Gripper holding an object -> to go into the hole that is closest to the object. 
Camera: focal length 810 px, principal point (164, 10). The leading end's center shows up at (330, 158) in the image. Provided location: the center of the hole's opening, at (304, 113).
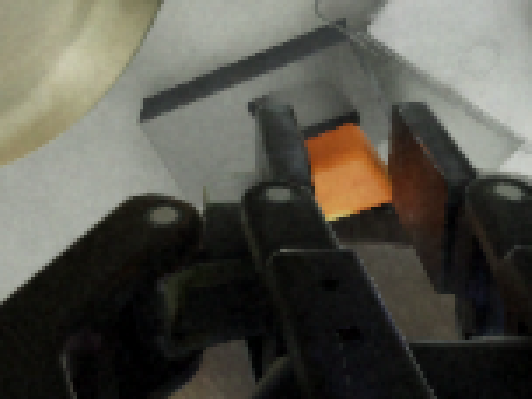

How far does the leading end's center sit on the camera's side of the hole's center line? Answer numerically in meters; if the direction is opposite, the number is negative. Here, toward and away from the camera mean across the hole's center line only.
0.0005
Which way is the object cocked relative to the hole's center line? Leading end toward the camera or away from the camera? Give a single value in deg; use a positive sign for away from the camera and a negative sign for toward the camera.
-1
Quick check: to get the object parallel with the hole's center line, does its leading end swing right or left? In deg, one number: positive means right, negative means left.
2
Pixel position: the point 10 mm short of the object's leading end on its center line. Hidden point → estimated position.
(334, 187)
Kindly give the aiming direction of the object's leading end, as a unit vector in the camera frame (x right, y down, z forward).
[0.09, -0.45, 0.89]
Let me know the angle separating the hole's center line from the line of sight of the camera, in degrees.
33
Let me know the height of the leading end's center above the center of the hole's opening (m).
0.0199
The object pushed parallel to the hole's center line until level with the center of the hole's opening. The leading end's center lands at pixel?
(324, 110)
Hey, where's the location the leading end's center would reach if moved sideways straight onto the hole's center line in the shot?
(307, 161)
